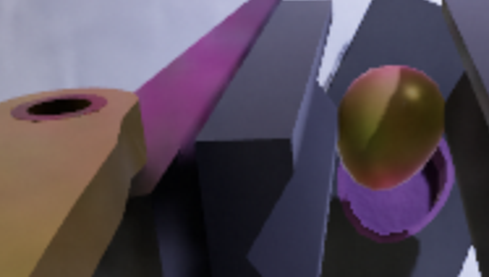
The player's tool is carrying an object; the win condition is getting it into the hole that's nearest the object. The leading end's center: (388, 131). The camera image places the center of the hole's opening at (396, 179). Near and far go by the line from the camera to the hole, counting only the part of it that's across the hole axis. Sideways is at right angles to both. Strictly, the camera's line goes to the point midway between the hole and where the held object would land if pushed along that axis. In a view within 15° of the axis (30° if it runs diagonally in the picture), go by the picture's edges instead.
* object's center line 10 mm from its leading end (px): (400, 115)
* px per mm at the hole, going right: 5.4
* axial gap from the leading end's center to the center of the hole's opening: 22.2 mm
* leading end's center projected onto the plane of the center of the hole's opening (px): (366, 178)
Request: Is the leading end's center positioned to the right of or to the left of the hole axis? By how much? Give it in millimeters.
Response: 5.0 mm left
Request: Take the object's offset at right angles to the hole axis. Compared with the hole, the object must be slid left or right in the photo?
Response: Right
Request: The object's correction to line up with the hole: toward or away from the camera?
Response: Away
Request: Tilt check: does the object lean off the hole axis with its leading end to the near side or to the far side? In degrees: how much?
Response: 8 deg to the far side
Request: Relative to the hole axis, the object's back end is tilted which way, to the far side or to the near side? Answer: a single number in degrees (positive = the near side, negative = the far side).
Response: +8
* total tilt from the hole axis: 9 deg
